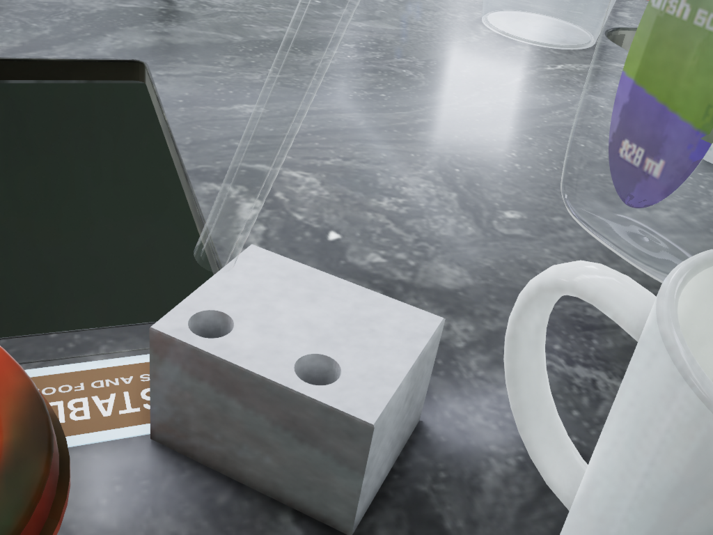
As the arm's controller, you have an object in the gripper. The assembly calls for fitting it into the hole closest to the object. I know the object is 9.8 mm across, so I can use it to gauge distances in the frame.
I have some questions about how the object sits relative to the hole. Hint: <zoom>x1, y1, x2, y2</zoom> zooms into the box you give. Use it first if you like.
<zoom>110, 80, 410, 380</zoom>
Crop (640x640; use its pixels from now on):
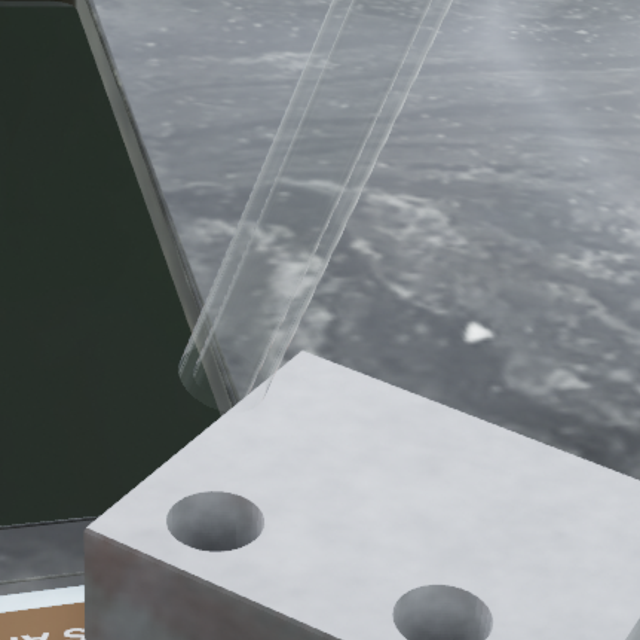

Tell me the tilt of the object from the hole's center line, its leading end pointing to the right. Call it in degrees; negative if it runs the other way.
-16

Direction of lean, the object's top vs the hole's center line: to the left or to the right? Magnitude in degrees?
Right, 16 deg

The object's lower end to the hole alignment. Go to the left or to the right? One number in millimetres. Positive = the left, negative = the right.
0.0

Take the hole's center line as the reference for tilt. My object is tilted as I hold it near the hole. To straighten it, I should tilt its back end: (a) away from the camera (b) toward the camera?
a

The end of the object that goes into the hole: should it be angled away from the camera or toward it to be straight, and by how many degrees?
Toward the camera, 10°

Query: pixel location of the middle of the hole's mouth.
(215, 520)

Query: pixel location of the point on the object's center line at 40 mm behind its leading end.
(350, 92)

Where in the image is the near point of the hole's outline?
(214, 551)

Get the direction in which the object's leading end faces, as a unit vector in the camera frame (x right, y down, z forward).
[-0.42, 0.67, 0.61]

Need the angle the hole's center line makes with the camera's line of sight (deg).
52 deg

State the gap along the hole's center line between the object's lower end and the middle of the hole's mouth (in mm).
19.6 mm

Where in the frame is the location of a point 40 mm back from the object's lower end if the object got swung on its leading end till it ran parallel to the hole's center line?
(238, 33)

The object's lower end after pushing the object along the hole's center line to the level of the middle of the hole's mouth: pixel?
(216, 519)
